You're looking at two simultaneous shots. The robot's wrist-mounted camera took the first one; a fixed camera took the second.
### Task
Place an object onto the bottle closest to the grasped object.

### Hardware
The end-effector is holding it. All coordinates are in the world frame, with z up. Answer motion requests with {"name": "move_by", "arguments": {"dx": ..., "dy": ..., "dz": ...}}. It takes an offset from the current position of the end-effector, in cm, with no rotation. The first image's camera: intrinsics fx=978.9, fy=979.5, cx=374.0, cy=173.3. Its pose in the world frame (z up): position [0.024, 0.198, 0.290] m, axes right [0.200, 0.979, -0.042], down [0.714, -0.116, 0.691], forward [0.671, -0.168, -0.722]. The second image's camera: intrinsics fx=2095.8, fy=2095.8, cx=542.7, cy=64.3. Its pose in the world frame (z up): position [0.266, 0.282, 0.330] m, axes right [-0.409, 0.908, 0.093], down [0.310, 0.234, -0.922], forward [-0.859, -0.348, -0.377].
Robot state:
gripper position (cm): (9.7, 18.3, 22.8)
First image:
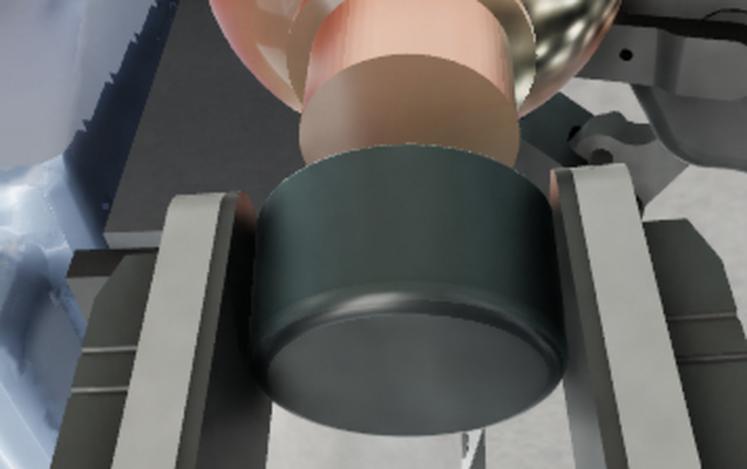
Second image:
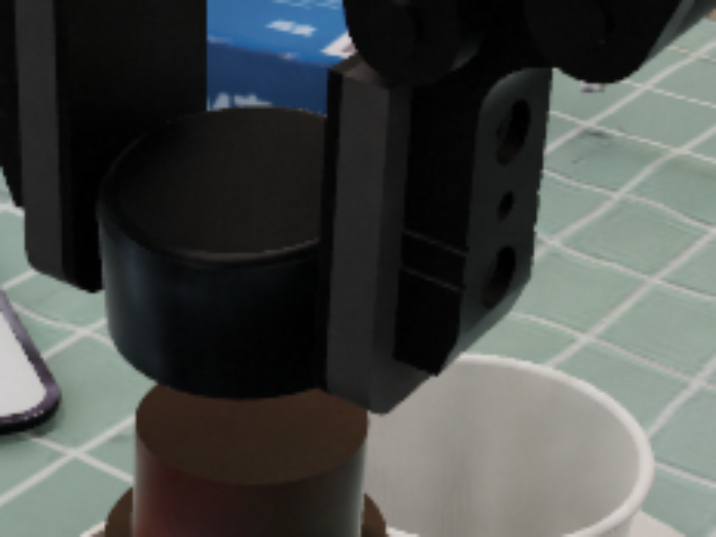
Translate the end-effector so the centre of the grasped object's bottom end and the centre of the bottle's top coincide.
{"name": "move_by", "arguments": {"dx": 0.0, "dy": 0.0, "dz": -1.4}}
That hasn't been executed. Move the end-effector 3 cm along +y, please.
{"name": "move_by", "arguments": {"dx": 0.0, "dy": 3.0, "dz": 0.0}}
